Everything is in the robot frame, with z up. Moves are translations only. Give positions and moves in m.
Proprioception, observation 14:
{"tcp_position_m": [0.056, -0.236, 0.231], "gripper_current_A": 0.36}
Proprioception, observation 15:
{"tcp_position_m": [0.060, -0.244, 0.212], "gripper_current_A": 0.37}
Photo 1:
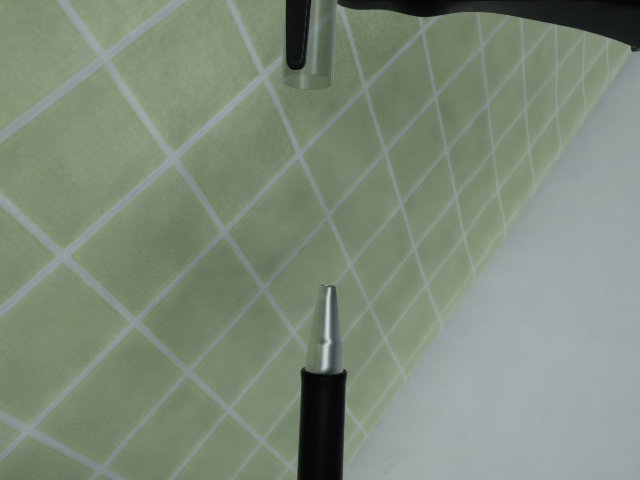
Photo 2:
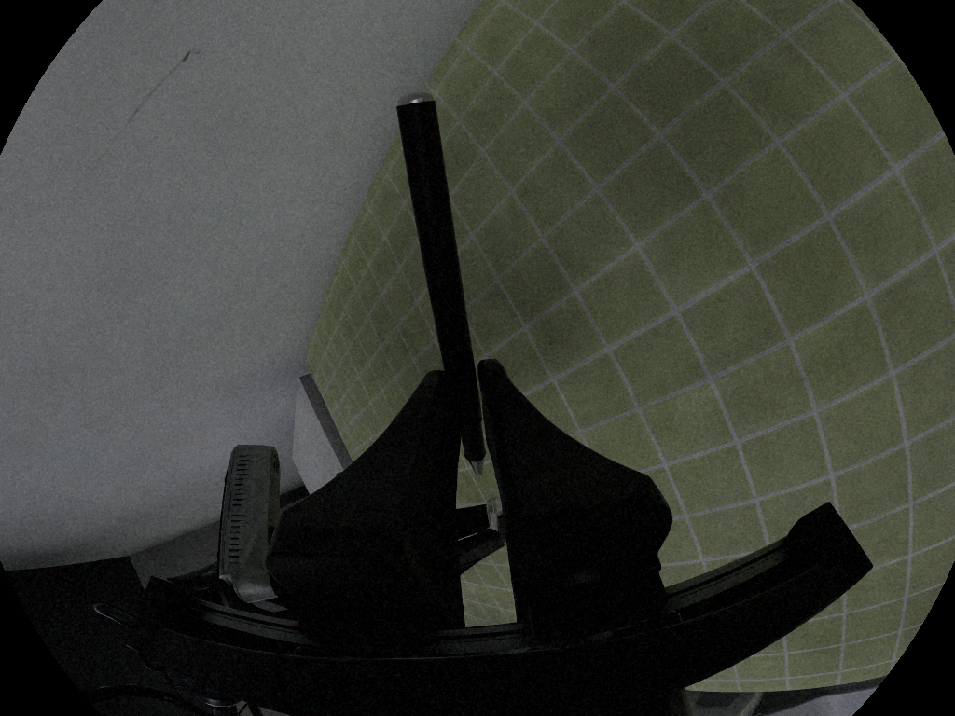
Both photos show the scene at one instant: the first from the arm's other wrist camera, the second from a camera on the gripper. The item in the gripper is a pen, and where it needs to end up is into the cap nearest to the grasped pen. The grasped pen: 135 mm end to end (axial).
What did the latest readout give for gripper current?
0.37 A

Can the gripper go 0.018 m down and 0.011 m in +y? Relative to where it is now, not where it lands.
[0.000, 0.011, -0.018]

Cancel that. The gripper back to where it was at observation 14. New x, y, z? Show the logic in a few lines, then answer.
Now at [0.060, -0.244, 0.212]
Move by [-0.004, 0.008, 0.019]
x: 0.060 - 0.004 = 0.056
y: -0.244 + 0.008 = -0.236
z: 0.212 + 0.019 = 0.231
=> [0.056, -0.236, 0.231]
